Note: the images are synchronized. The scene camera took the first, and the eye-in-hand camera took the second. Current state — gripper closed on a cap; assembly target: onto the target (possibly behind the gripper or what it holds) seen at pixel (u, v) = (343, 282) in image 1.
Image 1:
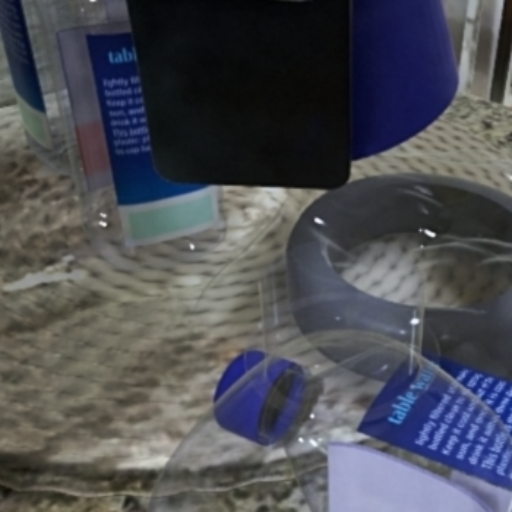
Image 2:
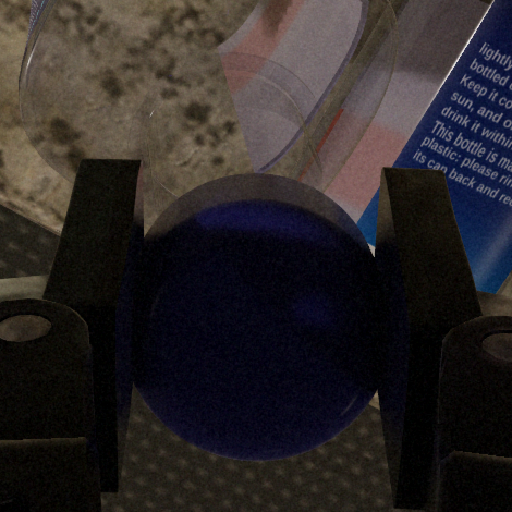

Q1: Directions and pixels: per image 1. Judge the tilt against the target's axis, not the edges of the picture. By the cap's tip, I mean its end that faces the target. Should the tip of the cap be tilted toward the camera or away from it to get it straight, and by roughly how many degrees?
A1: Toward the camera, 6°

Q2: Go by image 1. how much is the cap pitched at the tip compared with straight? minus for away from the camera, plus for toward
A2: -6°

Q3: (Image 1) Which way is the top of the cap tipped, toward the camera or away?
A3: toward

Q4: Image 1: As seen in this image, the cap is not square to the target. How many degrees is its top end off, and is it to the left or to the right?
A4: 15 degrees, to the left

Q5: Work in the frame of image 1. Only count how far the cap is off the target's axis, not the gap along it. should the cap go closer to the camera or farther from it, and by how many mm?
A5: farther from the camera, 1.5 mm

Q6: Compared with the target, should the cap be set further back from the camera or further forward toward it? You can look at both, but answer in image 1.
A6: Further back

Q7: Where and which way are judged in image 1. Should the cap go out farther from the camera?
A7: Yes
